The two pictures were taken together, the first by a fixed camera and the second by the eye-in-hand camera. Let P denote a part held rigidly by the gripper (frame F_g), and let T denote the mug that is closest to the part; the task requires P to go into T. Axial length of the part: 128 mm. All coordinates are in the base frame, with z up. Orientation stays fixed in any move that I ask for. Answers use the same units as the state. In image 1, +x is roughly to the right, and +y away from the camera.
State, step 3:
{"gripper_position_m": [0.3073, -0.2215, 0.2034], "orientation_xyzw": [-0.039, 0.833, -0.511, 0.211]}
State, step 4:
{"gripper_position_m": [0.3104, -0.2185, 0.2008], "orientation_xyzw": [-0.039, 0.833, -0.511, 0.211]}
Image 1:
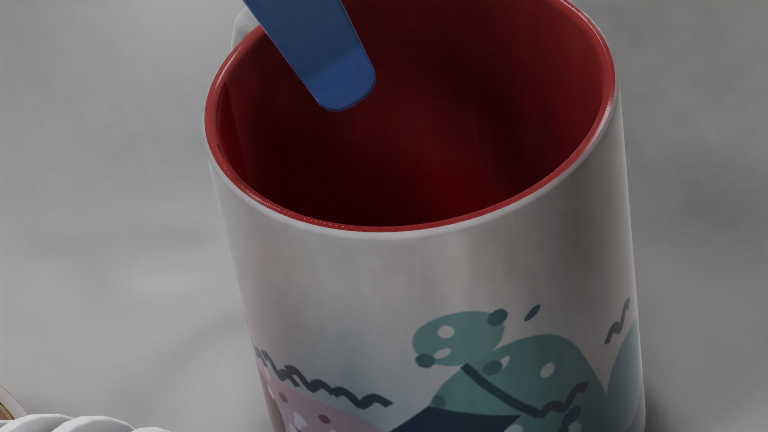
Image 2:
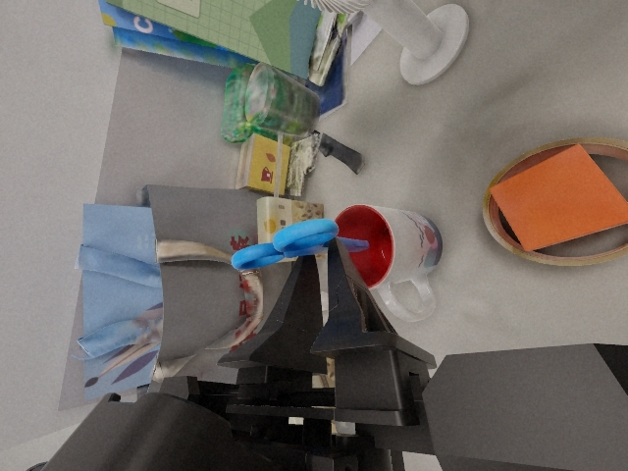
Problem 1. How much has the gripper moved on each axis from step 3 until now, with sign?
[0.0031, 0.0030, -0.0026]
